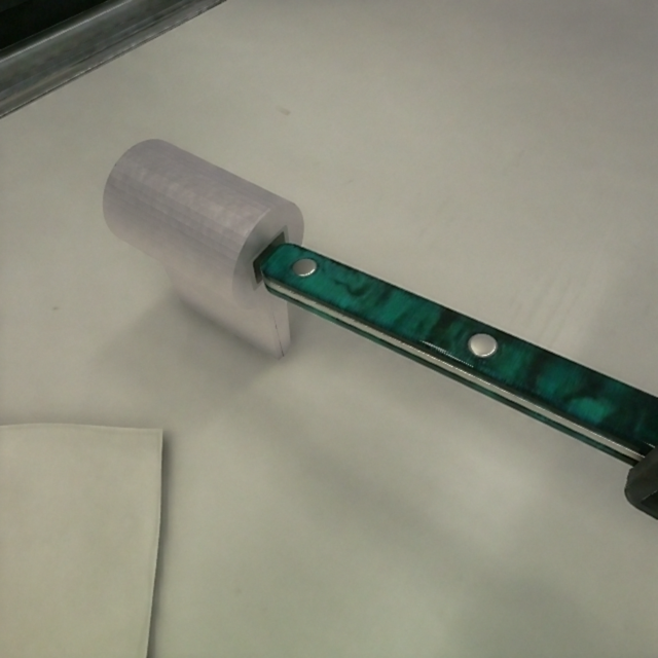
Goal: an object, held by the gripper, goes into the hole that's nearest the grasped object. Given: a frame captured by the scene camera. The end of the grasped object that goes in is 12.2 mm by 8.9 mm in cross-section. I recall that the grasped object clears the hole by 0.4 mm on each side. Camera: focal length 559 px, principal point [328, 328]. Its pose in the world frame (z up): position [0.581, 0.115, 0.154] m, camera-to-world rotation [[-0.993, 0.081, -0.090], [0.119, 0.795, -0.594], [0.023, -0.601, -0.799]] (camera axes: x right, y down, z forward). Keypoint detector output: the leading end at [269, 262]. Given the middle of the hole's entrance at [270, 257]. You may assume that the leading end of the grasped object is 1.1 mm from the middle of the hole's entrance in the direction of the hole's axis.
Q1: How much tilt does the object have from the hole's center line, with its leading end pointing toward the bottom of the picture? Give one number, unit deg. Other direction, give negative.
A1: 3
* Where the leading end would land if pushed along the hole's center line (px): [265, 261]
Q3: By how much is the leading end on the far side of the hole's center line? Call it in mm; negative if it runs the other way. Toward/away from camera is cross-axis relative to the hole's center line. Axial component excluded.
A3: -1.3
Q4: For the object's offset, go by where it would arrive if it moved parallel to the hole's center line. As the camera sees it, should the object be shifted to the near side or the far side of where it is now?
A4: the far side
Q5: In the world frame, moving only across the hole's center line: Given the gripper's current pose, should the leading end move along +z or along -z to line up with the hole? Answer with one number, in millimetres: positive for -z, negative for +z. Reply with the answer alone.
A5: 0.4
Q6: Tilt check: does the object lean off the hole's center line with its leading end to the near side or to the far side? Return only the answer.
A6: Far side
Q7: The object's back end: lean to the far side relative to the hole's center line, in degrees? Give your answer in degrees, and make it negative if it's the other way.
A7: -5
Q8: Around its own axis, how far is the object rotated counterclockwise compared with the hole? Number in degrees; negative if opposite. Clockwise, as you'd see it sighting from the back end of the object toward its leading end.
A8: -1
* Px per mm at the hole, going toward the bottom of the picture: 3.9
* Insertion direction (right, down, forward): [-0.83, -0.46, 0.32]
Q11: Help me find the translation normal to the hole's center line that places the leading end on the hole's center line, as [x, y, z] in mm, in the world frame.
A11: [-1.2, -1.3, -0.4]
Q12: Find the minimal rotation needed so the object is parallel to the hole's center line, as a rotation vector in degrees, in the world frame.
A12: [-4, -5, 1]
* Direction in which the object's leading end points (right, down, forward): [-0.82, -0.40, 0.41]
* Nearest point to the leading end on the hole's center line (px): [273, 259]
